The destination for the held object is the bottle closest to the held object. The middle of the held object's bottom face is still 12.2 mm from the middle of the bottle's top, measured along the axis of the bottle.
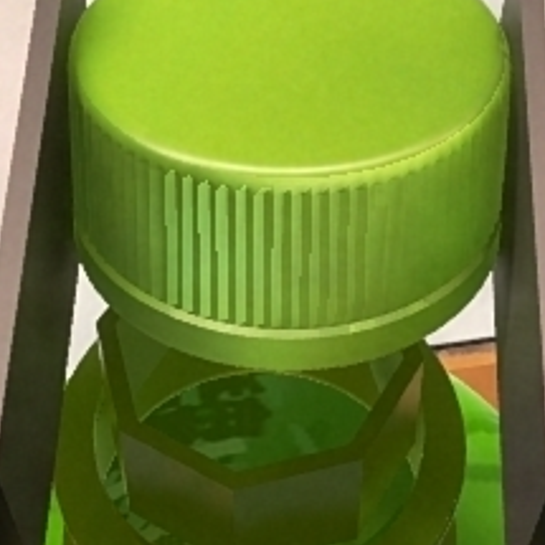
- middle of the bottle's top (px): (259, 341)
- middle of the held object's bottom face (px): (288, 218)
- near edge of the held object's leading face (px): (289, 372)
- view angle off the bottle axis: 33.2°
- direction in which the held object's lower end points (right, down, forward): [-0.02, 0.83, 0.56]
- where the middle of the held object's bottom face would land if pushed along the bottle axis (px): (287, 315)
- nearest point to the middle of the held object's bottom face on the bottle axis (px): (258, 245)
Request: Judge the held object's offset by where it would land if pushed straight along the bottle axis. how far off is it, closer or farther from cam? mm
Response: farther, 2.3 mm
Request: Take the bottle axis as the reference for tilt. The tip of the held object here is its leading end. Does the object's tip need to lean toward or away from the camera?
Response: It needs to lean away from the camera.
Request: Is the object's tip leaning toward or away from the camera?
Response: It's leaning toward the camera.
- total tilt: 12.3°
